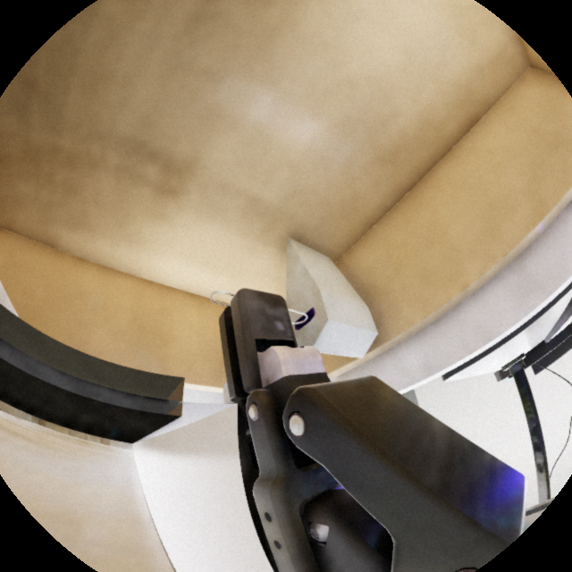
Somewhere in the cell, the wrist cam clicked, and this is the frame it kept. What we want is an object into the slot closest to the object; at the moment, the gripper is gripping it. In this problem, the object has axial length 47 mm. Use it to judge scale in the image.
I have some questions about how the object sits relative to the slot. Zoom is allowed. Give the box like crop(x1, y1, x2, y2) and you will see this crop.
crop(270, 270, 370, 370)
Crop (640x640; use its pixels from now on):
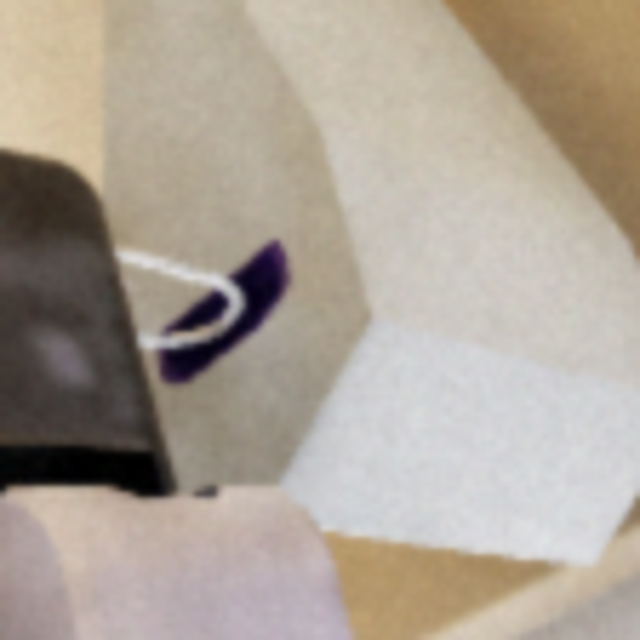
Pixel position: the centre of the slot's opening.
x=221, y=319
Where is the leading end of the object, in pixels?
x=228, y=325
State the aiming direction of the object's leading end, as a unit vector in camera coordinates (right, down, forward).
[0.81, 0.30, 0.51]
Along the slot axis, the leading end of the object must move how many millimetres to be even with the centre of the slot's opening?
2.7 mm
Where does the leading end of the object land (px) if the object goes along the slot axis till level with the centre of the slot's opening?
x=255, y=332
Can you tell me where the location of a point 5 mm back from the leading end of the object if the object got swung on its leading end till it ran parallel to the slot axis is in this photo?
x=176, y=311
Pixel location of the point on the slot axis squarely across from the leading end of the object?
x=195, y=312
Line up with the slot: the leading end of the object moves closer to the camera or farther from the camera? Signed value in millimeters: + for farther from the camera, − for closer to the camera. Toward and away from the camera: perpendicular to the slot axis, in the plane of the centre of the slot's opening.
+4.5
